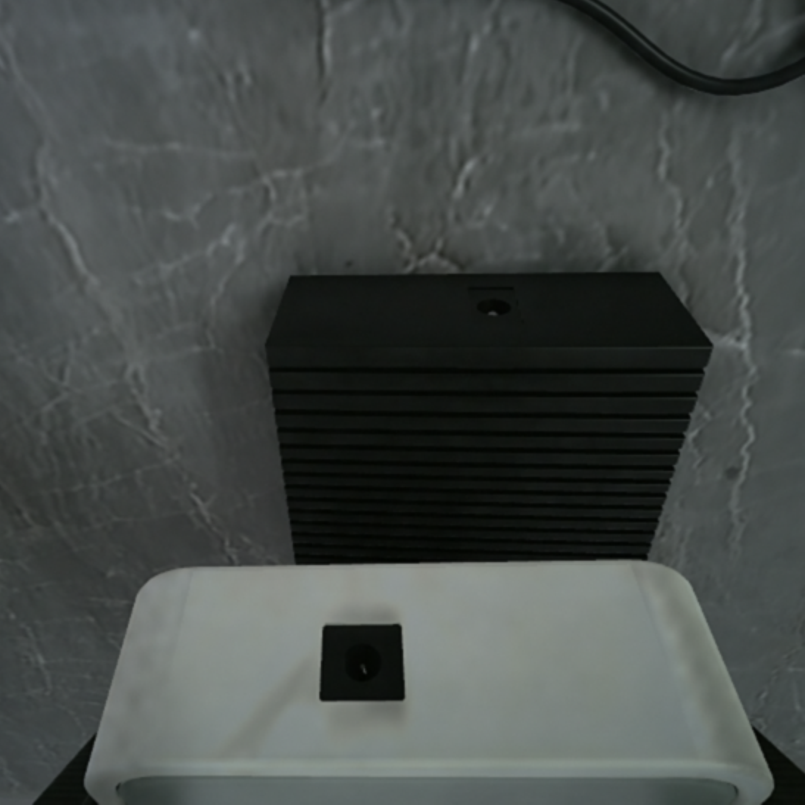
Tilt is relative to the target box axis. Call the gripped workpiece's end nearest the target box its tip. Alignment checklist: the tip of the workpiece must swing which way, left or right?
right
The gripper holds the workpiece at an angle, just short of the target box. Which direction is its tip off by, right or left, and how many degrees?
Left, 3 degrees
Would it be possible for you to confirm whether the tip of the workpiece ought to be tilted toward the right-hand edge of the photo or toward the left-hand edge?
It ought to be tilted toward the right-hand edge.
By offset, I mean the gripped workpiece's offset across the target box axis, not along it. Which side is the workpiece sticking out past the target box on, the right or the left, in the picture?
left
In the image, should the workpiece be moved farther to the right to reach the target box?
Yes
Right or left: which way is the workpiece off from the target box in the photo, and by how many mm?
Left, 10.5 mm
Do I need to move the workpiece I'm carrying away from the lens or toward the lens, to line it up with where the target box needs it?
I need to move it away from the lens.
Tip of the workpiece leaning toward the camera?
Yes
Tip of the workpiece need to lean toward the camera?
No
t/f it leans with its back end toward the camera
false
